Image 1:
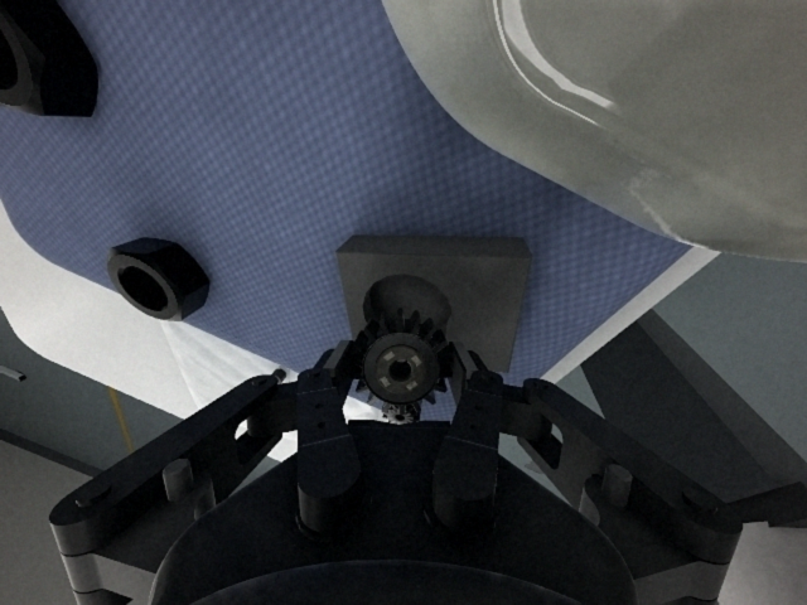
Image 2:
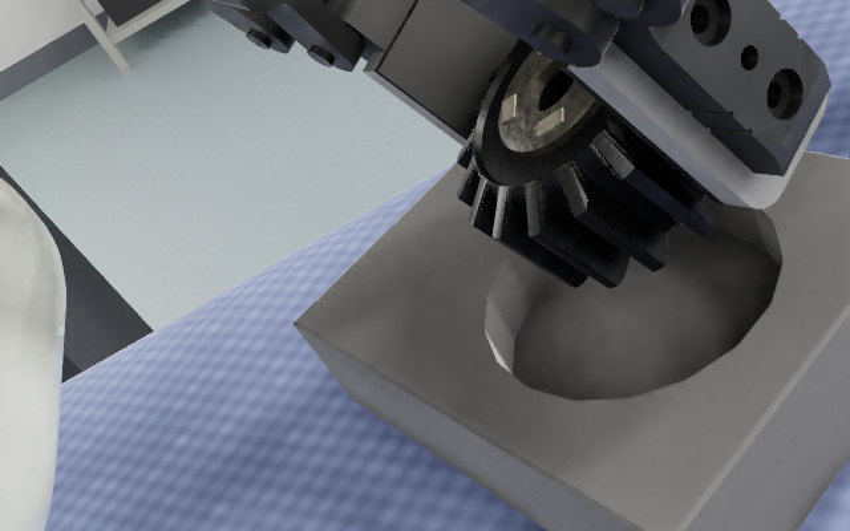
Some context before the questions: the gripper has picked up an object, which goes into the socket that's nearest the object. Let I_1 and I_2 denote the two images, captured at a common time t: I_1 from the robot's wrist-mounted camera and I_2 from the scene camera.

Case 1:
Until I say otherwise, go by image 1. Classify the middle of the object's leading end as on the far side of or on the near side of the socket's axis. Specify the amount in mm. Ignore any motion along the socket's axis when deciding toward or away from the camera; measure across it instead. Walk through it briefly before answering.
Image 1: leading end at (401, 353), socket at (406, 315)
Image 2: leading end at (642, 152), socket at (623, 278)
Let g be the gap along the axis, d the offset away from image 1's camera, and s the offset to the right in image 1
s ≈ 3.8 mm
In image 1 it looks 21.2 mm out along the axis: 0.59 g + 0.8 d - 0.02 s = 21.2
In image 2 it looks 11.3 mm across the axis (right is positive): 0.94 d - 0.33 s = 11.3
Solving: g = 18.0 mm, d = 13.4 mm
So: far side, 13.4 mm

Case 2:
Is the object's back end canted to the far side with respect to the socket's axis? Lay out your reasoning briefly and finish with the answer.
If it were straight, the object would be seen about 44° from end-on
It's seen about 21° from end-on
Its back end leans 44 - 21 = 23° to the near side, so its leading end points to the far side
So: no

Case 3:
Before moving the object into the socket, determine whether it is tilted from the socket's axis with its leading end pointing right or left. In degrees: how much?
left, 5°
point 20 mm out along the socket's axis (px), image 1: (399, 336)
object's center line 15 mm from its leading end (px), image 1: (400, 364)
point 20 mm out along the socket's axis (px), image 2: (586, 195)
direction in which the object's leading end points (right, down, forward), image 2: [0.75, 0.44, 0.50]
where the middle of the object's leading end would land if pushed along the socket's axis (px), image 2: (670, 226)
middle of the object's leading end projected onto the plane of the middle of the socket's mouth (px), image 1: (407, 333)

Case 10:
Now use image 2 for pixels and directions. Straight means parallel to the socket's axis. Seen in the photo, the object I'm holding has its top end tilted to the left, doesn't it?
Yes

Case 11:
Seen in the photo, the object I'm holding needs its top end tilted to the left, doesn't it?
No
